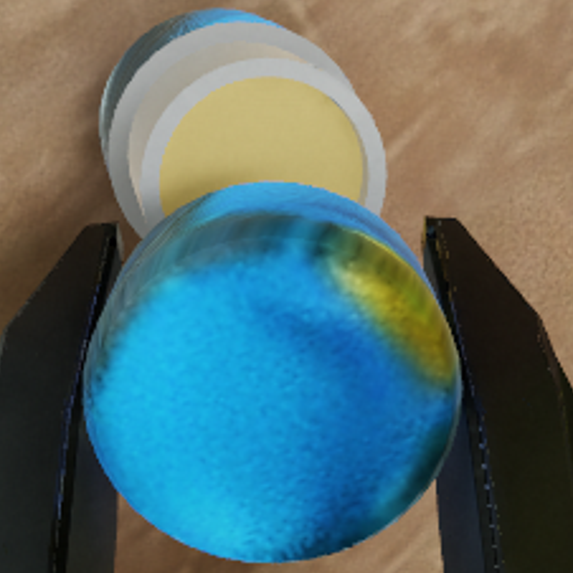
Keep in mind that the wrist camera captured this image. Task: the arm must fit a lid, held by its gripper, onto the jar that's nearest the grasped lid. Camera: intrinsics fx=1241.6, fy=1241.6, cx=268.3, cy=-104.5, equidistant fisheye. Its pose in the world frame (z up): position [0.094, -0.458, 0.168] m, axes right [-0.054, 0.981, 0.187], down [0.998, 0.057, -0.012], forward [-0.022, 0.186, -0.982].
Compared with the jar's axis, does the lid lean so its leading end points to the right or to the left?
Right
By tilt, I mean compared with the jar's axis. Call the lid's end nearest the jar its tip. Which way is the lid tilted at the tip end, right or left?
Right
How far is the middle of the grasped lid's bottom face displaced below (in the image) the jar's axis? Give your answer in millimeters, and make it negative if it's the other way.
+14
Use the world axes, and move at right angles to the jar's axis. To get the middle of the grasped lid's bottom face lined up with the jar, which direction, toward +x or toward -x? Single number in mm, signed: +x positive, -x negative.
-14
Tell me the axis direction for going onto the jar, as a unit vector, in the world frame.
[0.00, 0.00, -1.00]
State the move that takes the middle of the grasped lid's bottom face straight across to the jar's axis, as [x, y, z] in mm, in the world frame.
[-13.8, 0.9, 0.0]
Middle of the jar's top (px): (265, 181)
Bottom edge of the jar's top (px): (265, 301)
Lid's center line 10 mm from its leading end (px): (272, 374)
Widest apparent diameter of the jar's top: 252 px
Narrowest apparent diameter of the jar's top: 238 px
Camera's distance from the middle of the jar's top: 13.4 cm
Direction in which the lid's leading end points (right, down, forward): [0.00, 0.03, 1.00]
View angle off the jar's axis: 16.4 degrees
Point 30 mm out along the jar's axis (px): (331, 256)
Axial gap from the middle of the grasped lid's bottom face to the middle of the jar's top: 12 mm
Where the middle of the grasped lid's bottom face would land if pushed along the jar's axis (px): (251, 303)
